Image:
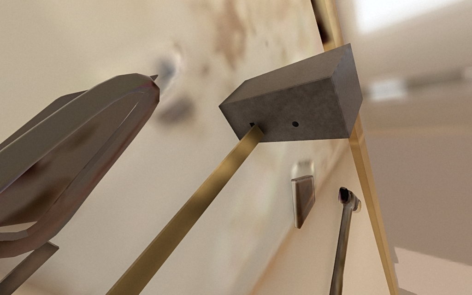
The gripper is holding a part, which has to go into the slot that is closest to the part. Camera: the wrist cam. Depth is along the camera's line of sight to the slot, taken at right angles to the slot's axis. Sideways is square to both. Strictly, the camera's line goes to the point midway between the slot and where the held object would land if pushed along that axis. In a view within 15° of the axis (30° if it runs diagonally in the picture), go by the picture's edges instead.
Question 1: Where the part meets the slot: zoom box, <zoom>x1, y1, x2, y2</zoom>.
<zoom>190, 70, 290, 170</zoom>
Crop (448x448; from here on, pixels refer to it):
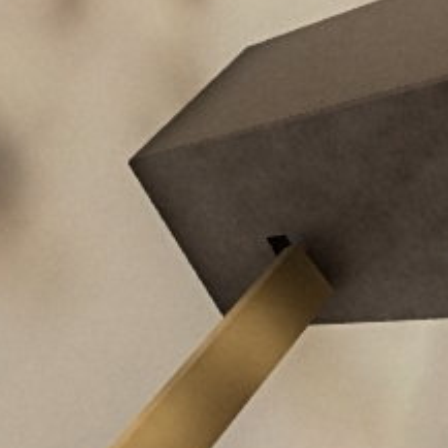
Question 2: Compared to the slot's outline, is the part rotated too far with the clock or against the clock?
against
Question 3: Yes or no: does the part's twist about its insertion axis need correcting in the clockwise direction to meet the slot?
Yes
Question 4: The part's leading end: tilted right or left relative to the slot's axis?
Right
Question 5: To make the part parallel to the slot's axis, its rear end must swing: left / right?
Right
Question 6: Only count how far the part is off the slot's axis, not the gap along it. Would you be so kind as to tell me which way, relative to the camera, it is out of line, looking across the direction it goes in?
Toward the camera
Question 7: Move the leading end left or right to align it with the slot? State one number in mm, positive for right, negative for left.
-2.8
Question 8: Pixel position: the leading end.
[309, 270]
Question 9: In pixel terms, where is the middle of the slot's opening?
[290, 263]
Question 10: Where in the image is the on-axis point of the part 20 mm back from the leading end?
[233, 361]
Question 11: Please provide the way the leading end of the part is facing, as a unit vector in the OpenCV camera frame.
[0.56, -0.64, 0.53]
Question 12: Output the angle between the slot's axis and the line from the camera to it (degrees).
50.1
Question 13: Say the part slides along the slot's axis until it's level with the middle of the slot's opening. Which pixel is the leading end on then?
[310, 268]
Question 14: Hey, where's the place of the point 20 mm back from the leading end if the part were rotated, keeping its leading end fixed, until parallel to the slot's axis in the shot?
[238, 364]
